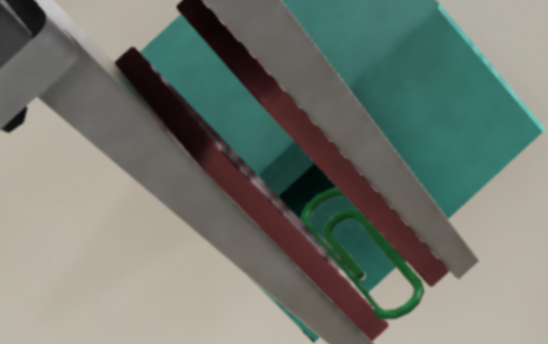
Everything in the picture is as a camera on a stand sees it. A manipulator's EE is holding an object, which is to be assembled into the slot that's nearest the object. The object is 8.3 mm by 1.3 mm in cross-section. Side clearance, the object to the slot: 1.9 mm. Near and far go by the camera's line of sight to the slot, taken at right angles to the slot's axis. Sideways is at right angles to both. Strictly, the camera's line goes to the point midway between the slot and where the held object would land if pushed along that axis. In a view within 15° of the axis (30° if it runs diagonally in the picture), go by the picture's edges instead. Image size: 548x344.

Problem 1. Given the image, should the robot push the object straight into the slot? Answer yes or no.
No. Turn the object 10.1 deg anticlockwise, as seen from its rear end. Move the object 0.21 cm to the left. Then push it straight in.

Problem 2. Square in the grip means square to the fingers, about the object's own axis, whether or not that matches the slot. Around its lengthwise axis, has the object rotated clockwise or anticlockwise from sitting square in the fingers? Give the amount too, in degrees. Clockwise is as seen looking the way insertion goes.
9.9 deg clockwise

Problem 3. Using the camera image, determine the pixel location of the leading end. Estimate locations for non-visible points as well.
[317, 197]

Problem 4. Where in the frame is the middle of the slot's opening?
[298, 199]

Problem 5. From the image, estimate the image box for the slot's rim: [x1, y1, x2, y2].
[252, 156, 343, 242]

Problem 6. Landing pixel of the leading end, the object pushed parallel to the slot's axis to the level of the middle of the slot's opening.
[310, 188]
